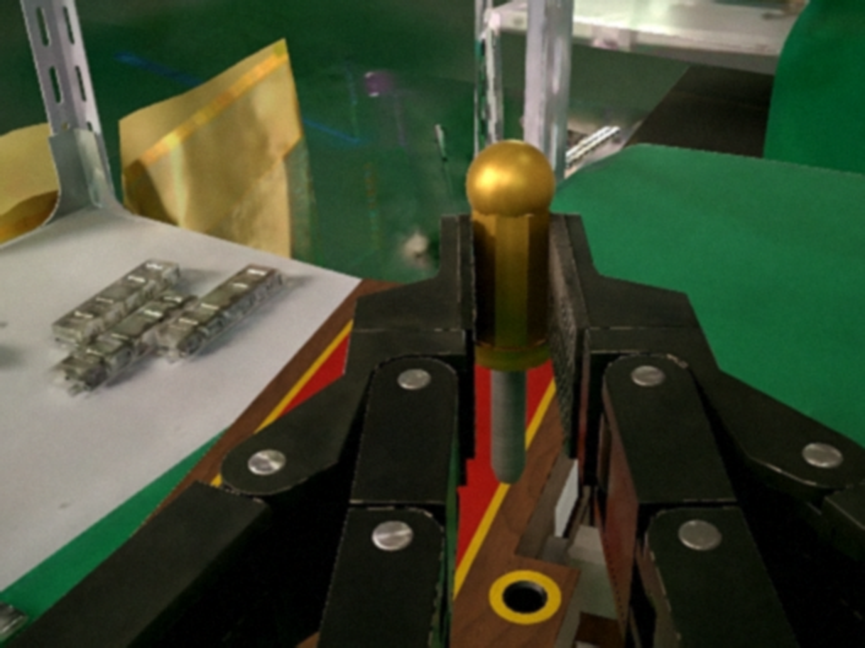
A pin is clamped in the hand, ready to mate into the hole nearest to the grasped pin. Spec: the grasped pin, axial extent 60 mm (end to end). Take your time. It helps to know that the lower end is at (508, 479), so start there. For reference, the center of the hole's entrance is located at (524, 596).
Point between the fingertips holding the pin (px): (509, 263)
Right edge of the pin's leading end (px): (522, 479)
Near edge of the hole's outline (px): (525, 611)
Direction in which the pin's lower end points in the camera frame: [0.02, 0.92, 0.38]
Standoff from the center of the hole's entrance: 22.6 mm
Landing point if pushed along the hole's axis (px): (510, 573)
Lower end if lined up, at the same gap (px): (524, 501)
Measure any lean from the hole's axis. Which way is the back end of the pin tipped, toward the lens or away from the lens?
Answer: Away from the lens
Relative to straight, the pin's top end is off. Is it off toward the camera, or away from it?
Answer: away
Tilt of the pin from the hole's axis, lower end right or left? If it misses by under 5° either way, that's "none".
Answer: none
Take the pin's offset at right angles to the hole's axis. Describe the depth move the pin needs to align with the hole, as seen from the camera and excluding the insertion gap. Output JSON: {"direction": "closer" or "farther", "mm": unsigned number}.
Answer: {"direction": "closer", "mm": 5.8}
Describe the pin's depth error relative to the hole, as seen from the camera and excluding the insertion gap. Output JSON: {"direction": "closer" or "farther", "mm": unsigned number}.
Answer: {"direction": "farther", "mm": 5.8}
